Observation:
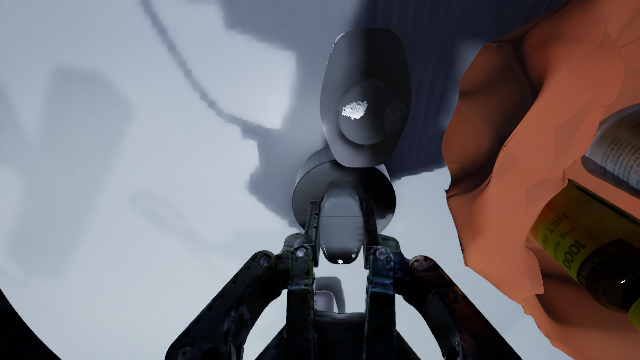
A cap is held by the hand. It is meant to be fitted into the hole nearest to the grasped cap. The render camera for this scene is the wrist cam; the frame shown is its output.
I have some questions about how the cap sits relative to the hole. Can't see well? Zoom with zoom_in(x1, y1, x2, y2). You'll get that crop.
zoom_in(260, 150, 380, 270)
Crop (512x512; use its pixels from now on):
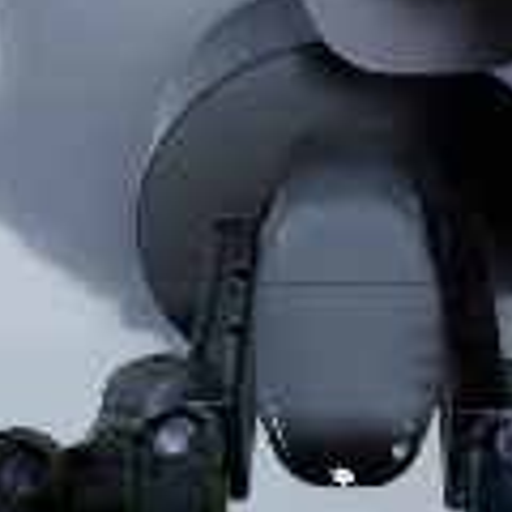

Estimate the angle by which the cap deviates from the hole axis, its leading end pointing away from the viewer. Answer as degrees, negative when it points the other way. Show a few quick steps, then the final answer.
Leading end at [345, 294]
20 mm back along its center line: [346, 342]
If it were straight, that would be at [348, 375]
The difference has a component of 29.7 px toward the viewer
At about 5.21 px/mm, that's 29.7 / 5.21 = 5.7 mm
Its back end leans asin(5.7 / 20) = 17° that way, so its leading end points away from the viewer
Answer: +17

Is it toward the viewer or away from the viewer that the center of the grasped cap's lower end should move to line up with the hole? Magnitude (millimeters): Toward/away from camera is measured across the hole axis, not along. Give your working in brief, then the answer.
Leading end at [345, 294], hole at [356, 242]
Gap along the axis ≈ 9.7 mm
Pushed straight in, it lands at [343, 260]
Its miss has a component of 17.6 px away from the viewer
Scale that way ≈ 4.77 px/mm
Offset = 17.6 / 4.77 = 3.7 mm
Answer: 3.7 mm toward

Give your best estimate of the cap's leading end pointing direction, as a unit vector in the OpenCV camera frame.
[0.07, -0.21, 0.98]
